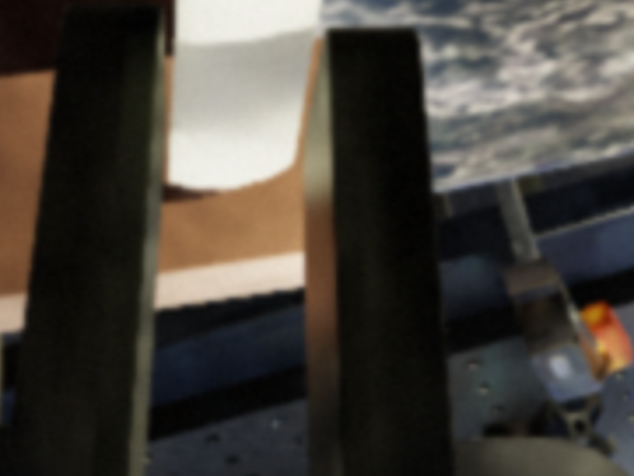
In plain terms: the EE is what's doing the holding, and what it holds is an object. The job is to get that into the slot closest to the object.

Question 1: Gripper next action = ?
Swing the object's tail end 3° to the right, pivoting on its leading end. Shift the object 5 mm to the left and 1 mm toward the top of the picture. Then guide it straight in.

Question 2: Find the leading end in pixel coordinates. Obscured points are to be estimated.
[232, 180]

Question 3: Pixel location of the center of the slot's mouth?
[184, 189]

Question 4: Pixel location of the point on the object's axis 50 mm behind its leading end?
[229, 62]

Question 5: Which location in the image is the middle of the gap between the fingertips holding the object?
[239, 64]

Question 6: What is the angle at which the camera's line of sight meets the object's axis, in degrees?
10°

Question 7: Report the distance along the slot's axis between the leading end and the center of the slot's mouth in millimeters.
Can't tell exactly from nearly end-on: about 6 to 24 mm. A look from the side would settle it.

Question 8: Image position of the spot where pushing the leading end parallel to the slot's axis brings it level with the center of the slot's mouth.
[225, 203]

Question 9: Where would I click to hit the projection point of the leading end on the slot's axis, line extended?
[187, 166]
